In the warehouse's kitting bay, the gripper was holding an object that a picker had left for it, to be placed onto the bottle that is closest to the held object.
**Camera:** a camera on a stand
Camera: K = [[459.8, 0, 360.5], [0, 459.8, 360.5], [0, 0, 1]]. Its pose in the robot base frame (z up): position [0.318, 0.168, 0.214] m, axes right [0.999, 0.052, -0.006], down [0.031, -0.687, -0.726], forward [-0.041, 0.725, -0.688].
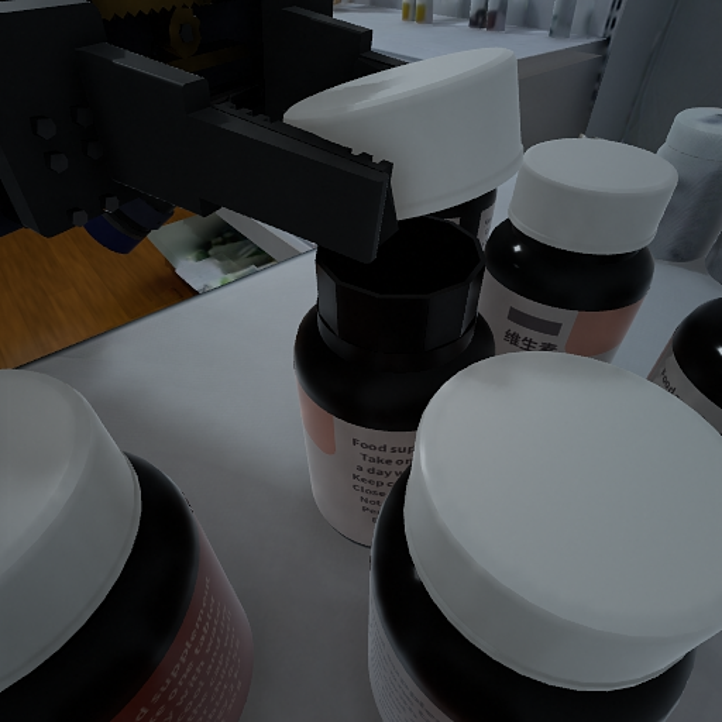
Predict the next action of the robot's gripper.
Tilt the object's top 14° right and 5° toward the camera, pivoting on its bottom. Move the object 1.5 mm left and 1.2 mm toward the camera. Then guide it straight on.
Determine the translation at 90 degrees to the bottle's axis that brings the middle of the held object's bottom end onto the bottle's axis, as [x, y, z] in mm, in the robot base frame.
[-1.6, -1.1, 0.0]
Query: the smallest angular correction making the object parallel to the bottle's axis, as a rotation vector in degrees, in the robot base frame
[6, 14, 0]
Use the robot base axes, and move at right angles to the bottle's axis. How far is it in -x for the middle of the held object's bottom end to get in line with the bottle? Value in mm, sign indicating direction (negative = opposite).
+1.6
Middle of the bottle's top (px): (398, 249)
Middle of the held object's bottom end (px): (409, 178)
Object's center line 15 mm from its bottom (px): (396, 104)
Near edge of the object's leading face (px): (405, 219)
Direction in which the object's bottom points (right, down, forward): [0.24, 0.78, 0.58]
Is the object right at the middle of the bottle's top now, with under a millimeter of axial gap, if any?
No
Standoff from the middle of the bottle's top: 17.0 mm
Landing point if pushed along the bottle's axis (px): (405, 247)
